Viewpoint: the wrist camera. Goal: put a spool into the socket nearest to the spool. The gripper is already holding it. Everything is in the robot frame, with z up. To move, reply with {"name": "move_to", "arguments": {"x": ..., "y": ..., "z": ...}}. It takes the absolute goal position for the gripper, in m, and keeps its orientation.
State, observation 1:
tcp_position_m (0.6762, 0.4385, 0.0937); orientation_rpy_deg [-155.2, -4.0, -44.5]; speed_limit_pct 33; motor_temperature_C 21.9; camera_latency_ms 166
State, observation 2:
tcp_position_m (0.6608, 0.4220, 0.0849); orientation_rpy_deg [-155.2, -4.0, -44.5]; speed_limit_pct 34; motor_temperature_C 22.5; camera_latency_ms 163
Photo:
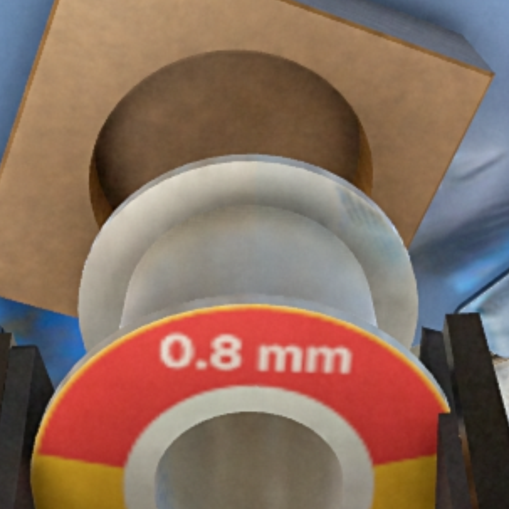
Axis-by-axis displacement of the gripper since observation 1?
(-0.0154, -0.0165, -0.0088)

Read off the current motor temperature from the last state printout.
22.5 C
